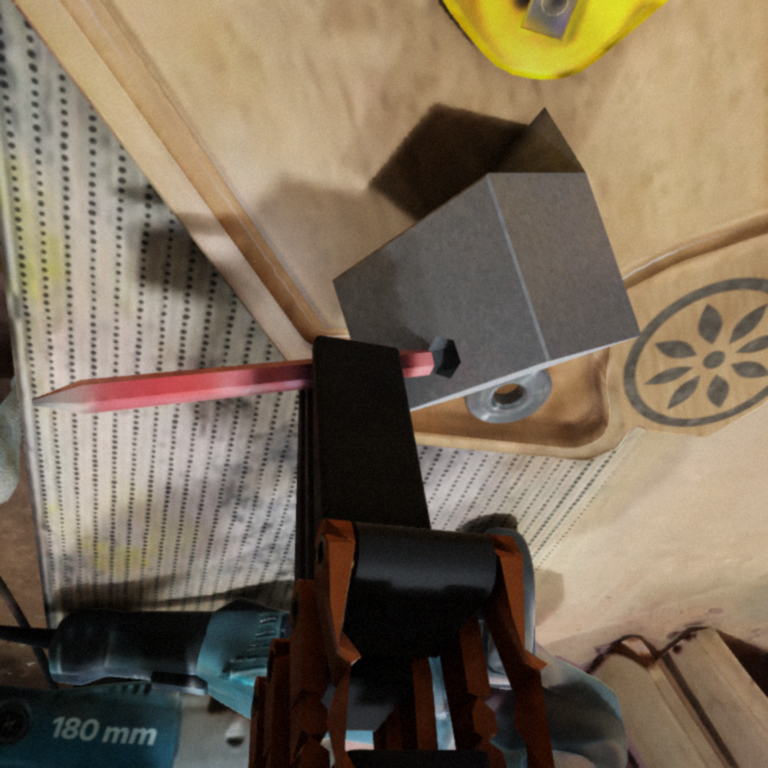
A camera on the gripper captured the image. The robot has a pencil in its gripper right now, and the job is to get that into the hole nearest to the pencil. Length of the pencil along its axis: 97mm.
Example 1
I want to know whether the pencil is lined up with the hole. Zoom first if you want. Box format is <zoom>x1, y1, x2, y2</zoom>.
<zoom>370, 310, 470, 410</zoom>
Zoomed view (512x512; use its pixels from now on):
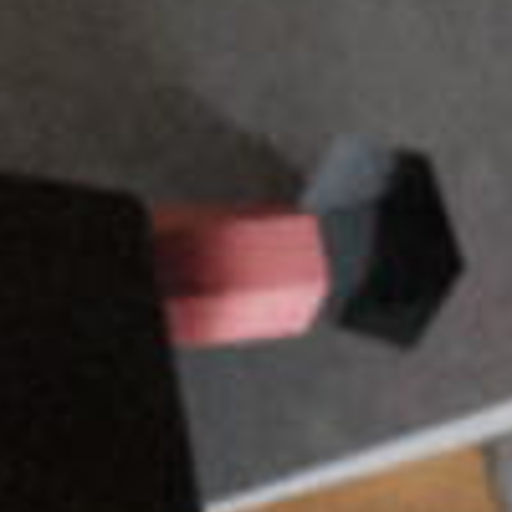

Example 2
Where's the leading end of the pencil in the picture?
(290, 264)

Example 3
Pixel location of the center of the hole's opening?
(376, 241)

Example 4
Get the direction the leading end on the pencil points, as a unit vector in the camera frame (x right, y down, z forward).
[0.88, -0.10, 0.47]

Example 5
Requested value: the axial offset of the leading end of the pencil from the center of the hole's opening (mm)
2.2 mm

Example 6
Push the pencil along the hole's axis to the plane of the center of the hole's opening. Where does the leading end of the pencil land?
(320, 257)

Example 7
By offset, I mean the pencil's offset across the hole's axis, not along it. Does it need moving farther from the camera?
No.

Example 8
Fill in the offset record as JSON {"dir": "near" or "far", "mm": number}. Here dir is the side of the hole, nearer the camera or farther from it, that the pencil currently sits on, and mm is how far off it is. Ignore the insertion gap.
{"dir": "far", "mm": 4.6}

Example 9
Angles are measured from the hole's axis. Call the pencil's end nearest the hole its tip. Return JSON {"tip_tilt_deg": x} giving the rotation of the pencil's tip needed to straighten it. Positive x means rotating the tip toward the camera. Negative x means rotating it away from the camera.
{"tip_tilt_deg": -10}

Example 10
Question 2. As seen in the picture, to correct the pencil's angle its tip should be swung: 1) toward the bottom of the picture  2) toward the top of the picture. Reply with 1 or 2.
2

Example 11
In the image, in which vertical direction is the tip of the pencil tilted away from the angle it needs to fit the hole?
Down

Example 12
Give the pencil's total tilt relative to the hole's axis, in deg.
12°
